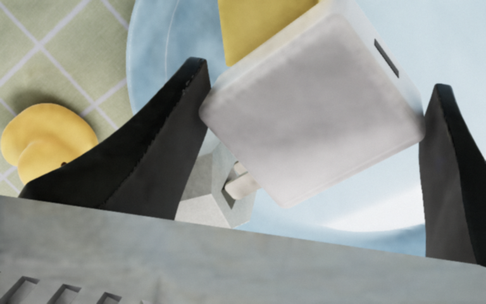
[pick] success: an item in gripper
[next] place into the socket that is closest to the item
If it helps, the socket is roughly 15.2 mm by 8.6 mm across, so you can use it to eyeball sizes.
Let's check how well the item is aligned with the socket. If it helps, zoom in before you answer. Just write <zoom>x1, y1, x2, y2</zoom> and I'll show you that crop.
<zoom>130, 30, 390, 290</zoom>
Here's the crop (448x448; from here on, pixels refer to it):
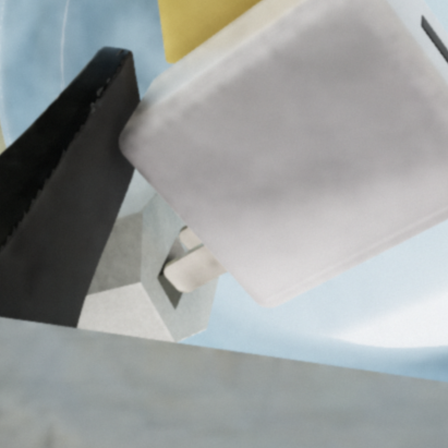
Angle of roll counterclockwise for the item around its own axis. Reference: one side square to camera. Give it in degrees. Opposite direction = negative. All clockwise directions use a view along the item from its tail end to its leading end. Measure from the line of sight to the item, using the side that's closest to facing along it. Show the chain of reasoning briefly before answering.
Across its leading end, its midline runs from (167, 250) to (190, 275)
Square to the camera, that would run from (170, 247) to (188, 278)
So it's rolled about 23° counterclockwise
Final answer: 23
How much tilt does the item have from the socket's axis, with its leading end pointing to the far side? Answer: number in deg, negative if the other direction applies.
6
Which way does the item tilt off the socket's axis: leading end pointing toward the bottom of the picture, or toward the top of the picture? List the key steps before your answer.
Leading end at (179, 263)
50 mm back along its center line: (387, 142)
If it were straight, that would be at (420, 202)
The difference has a component of 65.3 px toward the top of the picture
At about 5.62 px/mm, that's 65.3 / 5.62 = 11.6 mm
Its tail end leans asin(11.6 / 50) = 13° that way, so its leading end points toward the bottom of the picture
Final answer: down
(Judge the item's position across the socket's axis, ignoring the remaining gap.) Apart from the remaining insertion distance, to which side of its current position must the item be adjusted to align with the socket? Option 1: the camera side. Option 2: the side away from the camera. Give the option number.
2
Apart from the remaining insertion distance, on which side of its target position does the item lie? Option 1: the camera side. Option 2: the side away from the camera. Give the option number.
1
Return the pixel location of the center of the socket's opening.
(176, 272)
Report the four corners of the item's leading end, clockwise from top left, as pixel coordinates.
(176, 231), (198, 255), (182, 296), (159, 270)
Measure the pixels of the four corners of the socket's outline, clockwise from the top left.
(176, 235), (193, 267), (175, 310), (156, 278)
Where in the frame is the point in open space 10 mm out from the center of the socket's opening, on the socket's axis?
(218, 262)
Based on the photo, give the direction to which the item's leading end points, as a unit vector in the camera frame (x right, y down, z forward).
[-0.74, 0.45, 0.50]
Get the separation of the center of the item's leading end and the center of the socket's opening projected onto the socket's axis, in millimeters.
4.0 mm
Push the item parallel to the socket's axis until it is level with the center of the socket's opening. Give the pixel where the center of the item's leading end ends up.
(162, 267)
